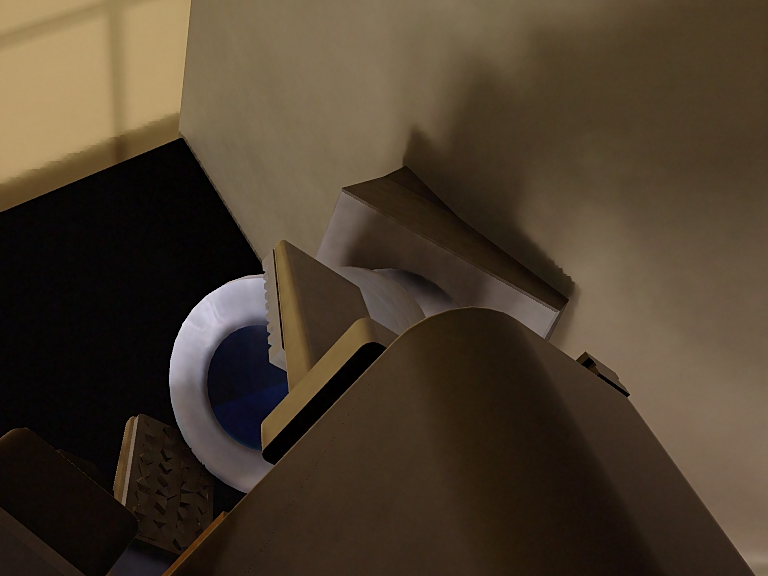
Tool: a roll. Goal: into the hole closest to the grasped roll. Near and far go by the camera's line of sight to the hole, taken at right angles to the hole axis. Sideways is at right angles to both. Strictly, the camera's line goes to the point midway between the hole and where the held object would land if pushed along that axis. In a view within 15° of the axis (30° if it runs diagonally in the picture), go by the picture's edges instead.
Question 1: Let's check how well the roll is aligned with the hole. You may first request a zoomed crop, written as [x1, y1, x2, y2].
[230, 180, 590, 540]
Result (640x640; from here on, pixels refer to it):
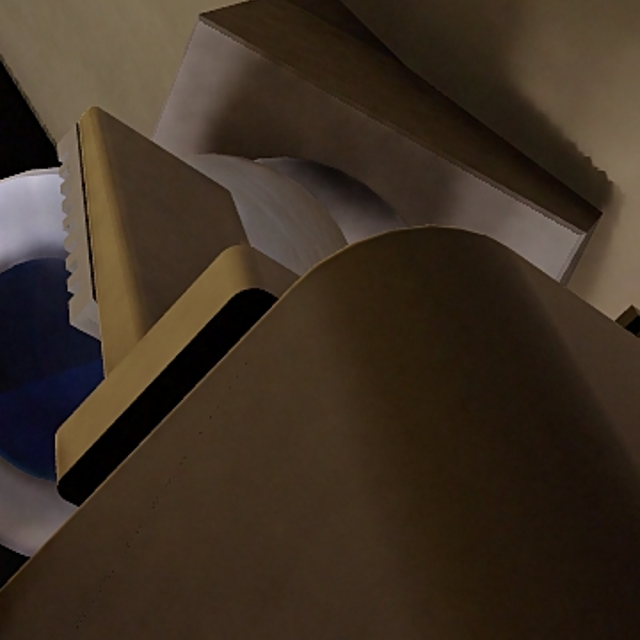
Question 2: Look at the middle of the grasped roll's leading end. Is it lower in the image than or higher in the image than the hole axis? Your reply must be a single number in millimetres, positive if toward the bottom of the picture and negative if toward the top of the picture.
-7.0
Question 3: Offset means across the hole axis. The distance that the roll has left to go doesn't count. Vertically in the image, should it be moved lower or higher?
Lower
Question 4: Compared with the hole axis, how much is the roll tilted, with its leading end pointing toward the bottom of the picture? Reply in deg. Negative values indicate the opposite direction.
+6
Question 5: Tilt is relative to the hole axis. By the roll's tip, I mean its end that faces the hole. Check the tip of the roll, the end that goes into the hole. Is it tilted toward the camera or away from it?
Away from it
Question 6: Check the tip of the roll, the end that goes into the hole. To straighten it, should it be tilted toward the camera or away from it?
Toward the camera
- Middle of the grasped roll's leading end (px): [213, 315]
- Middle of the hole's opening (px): [295, 302]
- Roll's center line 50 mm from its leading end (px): [67, 366]
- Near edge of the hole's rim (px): [405, 223]
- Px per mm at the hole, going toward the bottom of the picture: 5.3
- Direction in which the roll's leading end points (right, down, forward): [0.37, -0.06, 0.93]
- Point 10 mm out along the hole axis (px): [273, 319]
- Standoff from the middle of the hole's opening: 25.9 mm
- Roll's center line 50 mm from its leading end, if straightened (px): [49, 429]
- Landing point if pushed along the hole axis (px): [276, 271]
